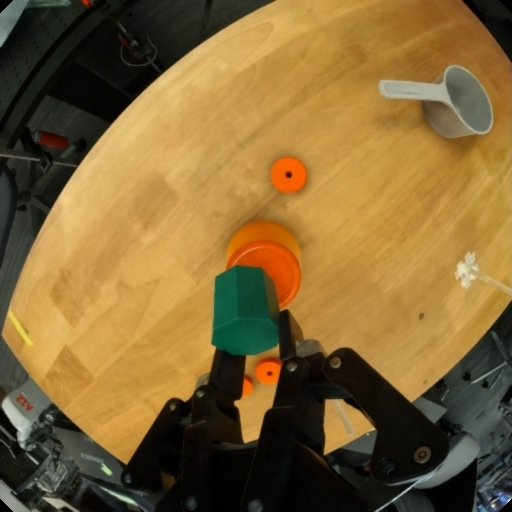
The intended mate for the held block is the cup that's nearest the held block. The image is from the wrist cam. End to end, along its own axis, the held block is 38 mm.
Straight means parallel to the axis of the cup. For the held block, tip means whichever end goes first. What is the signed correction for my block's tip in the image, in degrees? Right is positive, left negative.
11°

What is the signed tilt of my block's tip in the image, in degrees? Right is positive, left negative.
-11°

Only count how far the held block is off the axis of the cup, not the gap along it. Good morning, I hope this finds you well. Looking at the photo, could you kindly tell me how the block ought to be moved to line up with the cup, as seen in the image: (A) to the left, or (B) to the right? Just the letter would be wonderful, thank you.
B

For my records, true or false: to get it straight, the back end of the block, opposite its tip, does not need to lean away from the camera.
True
